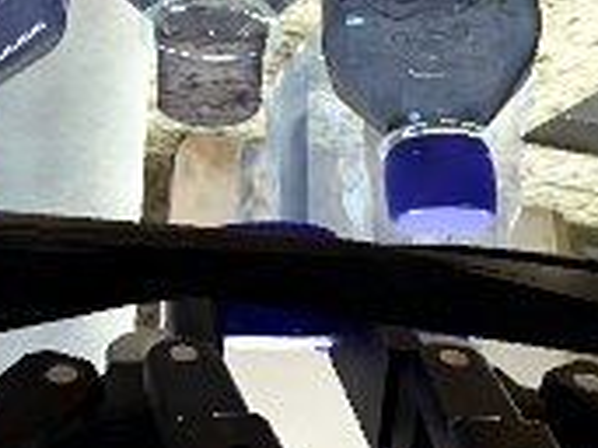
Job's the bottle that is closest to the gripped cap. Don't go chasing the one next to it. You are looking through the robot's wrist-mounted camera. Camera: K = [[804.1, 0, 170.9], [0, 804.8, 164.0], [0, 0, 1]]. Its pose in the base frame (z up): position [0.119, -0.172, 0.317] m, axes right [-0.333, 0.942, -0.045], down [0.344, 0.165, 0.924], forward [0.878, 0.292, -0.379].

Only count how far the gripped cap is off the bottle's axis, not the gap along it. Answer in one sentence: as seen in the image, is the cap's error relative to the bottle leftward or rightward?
Its error is rightward.

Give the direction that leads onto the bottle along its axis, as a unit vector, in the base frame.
[0.00, 0.00, -1.00]

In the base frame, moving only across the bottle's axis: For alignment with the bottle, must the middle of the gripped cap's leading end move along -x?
No

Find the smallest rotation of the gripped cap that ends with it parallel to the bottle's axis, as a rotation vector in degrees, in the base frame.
[3, -5, 0]

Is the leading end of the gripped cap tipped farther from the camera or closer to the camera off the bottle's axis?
Closer

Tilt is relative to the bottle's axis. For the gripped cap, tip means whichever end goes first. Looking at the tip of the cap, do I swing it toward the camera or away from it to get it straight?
Away

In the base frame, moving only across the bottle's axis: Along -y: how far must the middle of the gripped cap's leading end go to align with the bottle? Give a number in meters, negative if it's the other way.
+0.013

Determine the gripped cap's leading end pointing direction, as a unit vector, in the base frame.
[-0.08, -0.06, -0.99]
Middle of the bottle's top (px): (208, 106)
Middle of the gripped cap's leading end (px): (267, 236)
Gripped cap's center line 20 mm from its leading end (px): (269, 334)
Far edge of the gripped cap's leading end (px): (265, 249)
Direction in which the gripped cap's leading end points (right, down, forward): [0.02, -0.96, 0.29]
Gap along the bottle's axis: 0.029 m
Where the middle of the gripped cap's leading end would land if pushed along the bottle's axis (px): (267, 109)
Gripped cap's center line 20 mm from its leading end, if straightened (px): (267, 332)
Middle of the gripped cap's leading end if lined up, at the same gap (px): (204, 232)
